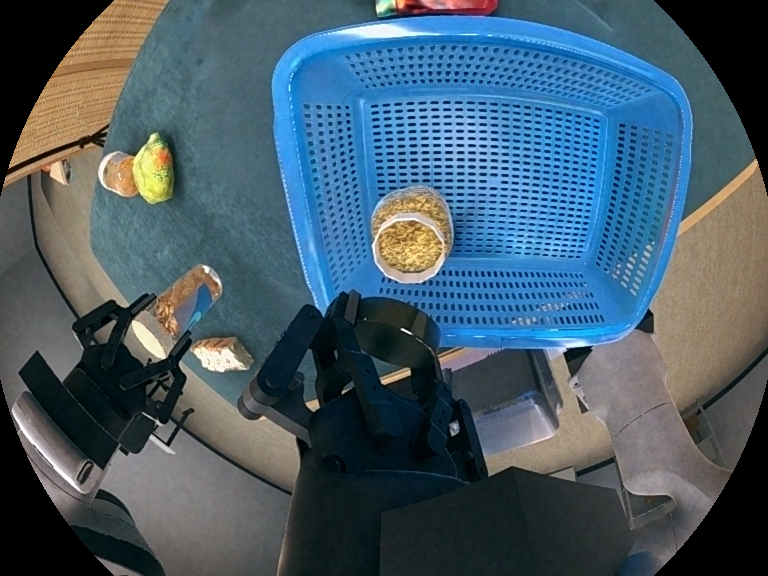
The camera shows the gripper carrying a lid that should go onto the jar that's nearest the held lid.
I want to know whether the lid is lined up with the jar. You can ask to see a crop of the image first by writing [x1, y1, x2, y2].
[260, 210, 480, 430]
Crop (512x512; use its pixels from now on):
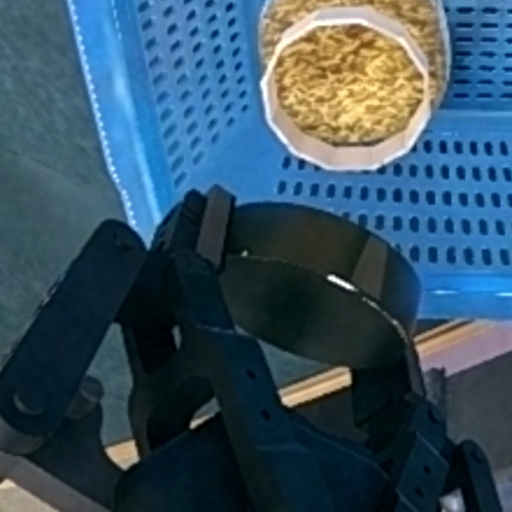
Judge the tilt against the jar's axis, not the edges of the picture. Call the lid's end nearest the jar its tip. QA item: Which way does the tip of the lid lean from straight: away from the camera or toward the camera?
The tip leans 21.7° toward the camera.
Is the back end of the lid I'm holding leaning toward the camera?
No.
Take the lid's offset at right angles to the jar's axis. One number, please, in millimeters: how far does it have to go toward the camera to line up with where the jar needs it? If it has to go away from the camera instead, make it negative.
+30 mm
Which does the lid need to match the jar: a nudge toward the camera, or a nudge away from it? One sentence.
It needs a nudge toward the camera.
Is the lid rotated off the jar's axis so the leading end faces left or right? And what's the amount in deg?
right, 9.3 deg
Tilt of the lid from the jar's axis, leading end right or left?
right
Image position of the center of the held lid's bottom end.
(318, 267)
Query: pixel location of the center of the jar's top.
(345, 99)
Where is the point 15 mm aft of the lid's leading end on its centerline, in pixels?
(300, 311)
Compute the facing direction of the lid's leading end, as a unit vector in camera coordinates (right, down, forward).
[0.35, -0.76, 0.54]
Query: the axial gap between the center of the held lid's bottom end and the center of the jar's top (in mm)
51 mm
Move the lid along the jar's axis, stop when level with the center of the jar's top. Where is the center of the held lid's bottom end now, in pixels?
(335, 175)
